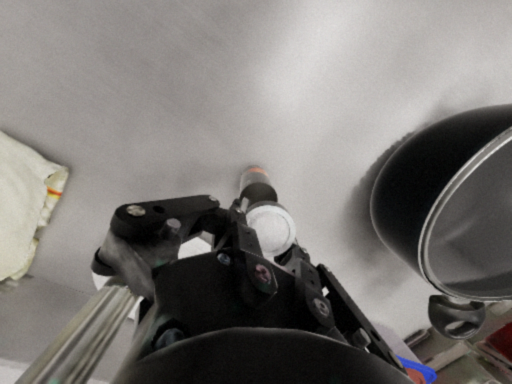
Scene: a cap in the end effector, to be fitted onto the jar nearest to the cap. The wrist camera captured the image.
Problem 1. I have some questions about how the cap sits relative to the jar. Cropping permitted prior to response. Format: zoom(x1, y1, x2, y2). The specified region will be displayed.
zoom(200, 160, 300, 260)
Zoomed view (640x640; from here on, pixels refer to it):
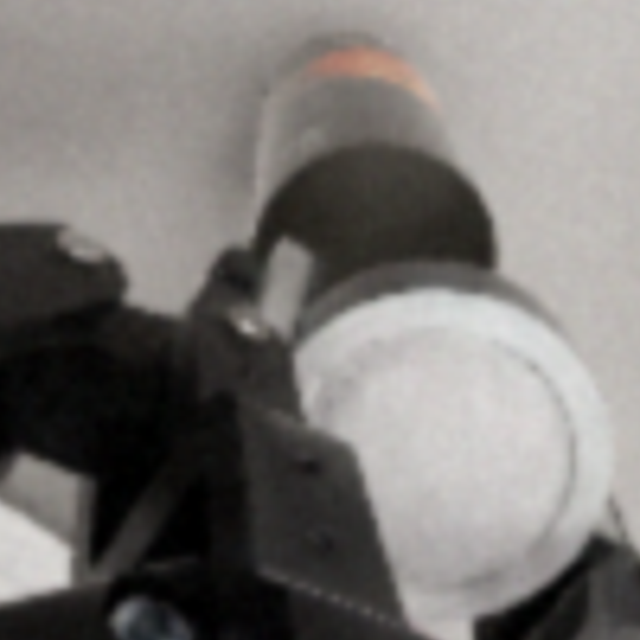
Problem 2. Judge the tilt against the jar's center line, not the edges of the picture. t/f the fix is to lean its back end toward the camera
false
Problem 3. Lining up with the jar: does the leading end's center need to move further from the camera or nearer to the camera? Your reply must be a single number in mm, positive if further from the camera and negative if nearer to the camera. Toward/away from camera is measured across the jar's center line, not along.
-2.1
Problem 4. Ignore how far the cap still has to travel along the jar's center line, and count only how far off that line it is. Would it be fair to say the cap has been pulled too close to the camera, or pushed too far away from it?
pushed
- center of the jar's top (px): (374, 262)
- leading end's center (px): (426, 417)
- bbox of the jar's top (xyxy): [249, 143, 496, 372]
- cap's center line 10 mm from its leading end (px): (431, 453)
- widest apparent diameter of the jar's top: 248 px
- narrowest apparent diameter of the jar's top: 226 px
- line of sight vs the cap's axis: 24°
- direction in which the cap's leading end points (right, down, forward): [0.01, -0.22, 0.97]
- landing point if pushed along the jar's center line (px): (393, 270)
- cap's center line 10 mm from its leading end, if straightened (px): (436, 463)
